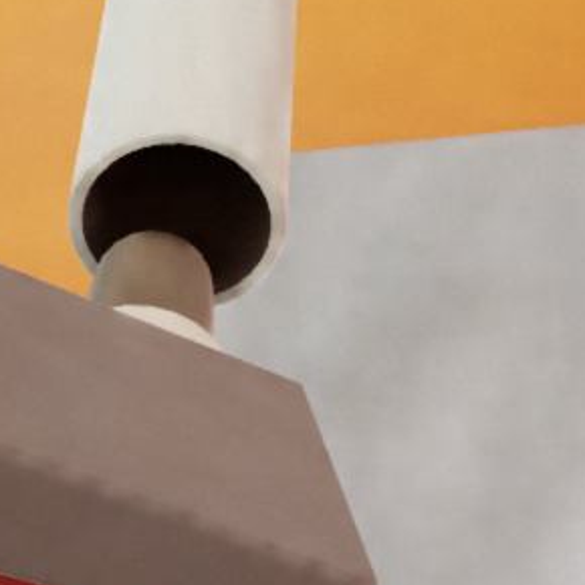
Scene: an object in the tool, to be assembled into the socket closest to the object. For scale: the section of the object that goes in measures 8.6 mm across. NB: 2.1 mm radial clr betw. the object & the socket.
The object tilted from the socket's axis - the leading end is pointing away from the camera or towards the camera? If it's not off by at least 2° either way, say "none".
away
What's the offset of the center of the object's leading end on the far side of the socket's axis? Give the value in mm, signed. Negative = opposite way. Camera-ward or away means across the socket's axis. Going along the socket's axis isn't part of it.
3
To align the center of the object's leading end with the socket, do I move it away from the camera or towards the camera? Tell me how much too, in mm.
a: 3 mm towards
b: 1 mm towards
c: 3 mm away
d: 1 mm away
a
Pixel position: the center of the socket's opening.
(175, 226)
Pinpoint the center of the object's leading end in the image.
(153, 285)
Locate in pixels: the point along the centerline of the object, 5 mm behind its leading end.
(149, 313)
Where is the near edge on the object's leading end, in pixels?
(160, 227)
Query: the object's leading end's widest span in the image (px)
121
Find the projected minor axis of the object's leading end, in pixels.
113
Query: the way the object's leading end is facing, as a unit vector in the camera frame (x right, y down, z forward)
[0.10, -0.55, 0.83]
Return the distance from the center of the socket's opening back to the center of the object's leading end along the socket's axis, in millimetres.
3
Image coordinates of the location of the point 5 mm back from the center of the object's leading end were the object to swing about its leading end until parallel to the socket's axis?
(147, 331)
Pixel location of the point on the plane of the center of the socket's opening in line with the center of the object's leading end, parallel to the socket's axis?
(156, 262)
